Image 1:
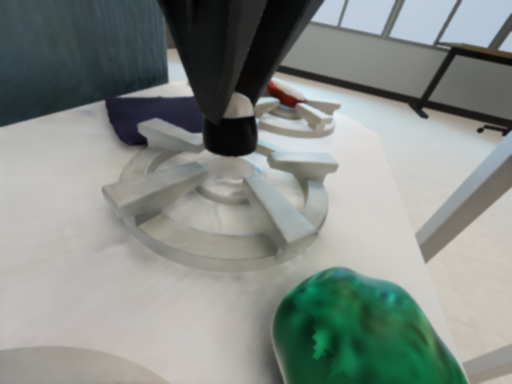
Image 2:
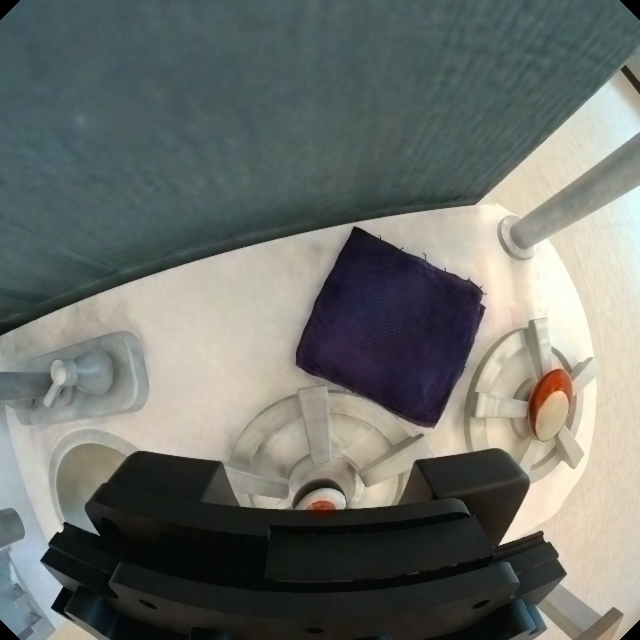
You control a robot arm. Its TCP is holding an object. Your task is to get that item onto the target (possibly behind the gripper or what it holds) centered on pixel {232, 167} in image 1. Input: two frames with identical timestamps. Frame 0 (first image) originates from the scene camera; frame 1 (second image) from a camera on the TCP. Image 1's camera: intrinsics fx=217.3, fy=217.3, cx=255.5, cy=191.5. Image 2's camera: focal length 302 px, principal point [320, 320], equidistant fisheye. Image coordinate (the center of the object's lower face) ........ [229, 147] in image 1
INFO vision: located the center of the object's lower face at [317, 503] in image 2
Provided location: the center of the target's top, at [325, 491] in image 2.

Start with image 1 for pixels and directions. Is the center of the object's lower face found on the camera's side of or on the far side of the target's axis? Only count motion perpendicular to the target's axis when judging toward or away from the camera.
Camera's side

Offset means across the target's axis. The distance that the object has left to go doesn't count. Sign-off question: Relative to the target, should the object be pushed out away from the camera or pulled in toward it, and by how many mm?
Out away from the camera, 4.8 mm

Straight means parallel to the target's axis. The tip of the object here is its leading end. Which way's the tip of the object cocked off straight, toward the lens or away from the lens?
Toward

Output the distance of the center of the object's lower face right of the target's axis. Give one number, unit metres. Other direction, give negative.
-0.0033

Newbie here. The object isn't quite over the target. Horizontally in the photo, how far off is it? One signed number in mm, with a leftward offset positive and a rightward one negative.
+3.3 mm

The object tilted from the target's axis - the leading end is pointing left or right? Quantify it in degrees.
Right, 6 degrees

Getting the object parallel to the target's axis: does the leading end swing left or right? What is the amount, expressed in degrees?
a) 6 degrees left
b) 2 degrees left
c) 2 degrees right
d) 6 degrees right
a
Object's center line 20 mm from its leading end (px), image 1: [228, 110]
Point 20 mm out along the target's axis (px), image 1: [235, 139]
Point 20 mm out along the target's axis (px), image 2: [327, 505]
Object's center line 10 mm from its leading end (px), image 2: [319, 508]
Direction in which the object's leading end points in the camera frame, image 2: [-0.10, 0.30, 0.95]
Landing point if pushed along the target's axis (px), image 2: [316, 491]
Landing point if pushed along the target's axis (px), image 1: [226, 171]
